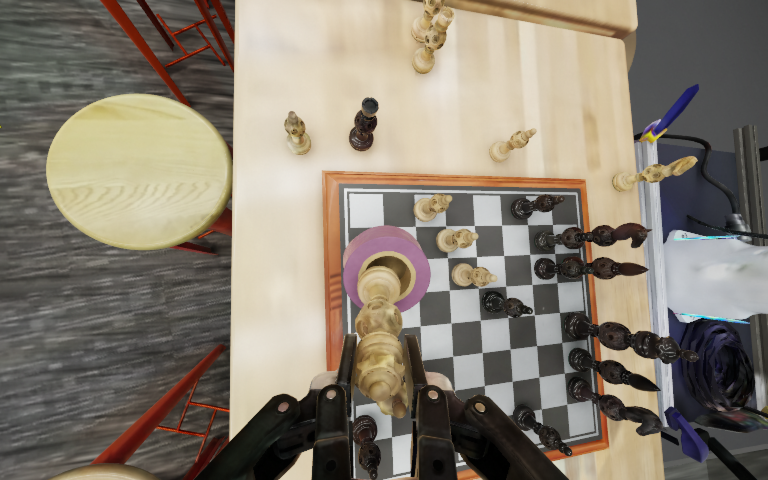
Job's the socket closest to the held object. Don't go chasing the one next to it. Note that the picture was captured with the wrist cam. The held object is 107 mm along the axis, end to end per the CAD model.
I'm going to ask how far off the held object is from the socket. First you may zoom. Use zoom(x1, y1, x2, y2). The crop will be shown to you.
zoom(250, 230, 500, 480)
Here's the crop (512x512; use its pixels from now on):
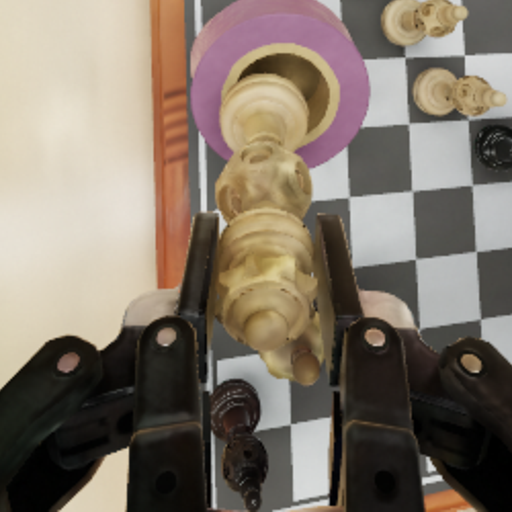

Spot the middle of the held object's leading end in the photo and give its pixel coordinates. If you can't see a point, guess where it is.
(264, 113)

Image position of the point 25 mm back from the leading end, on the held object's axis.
(266, 145)

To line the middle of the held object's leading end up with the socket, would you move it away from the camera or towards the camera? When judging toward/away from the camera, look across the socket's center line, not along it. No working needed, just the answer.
Towards

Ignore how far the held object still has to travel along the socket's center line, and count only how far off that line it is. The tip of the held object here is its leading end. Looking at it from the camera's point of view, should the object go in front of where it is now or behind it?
front

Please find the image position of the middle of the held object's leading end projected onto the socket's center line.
(281, 102)

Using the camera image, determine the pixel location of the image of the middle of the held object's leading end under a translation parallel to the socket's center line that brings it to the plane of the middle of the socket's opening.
(263, 110)

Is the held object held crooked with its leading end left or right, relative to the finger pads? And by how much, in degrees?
1° left

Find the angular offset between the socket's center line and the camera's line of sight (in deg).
28

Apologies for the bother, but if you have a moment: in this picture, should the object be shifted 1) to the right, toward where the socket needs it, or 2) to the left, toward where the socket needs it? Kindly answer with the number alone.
1

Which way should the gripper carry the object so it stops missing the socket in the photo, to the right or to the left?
It should carry it to the right.

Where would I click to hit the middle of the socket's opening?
(281, 99)
